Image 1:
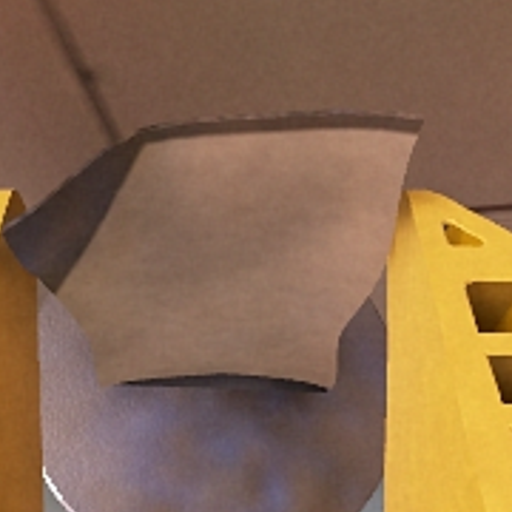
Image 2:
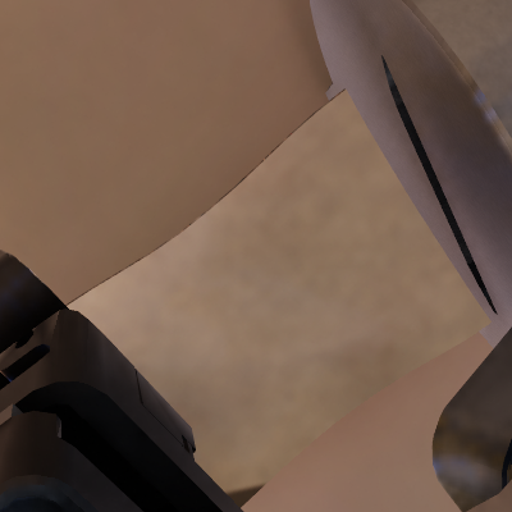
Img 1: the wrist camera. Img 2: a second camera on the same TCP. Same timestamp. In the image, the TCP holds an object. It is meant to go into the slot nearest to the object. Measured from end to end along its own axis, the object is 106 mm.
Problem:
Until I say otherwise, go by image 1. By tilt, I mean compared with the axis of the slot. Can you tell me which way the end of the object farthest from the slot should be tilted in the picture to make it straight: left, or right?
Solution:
Right
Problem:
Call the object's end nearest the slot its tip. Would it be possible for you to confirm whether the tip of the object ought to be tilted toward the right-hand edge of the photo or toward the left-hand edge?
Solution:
It ought to be tilted toward the left-hand edge.
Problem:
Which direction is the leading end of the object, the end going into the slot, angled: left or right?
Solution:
right
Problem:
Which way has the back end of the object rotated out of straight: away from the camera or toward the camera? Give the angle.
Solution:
Toward the camera, 2°
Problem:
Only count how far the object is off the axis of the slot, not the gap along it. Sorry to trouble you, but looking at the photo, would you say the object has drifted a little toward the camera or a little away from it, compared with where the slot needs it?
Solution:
toward
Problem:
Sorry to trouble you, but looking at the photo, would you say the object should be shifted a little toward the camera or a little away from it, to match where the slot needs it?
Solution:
away
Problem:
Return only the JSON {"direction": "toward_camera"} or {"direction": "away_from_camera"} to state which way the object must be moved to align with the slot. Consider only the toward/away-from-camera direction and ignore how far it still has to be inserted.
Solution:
{"direction": "away_from_camera"}
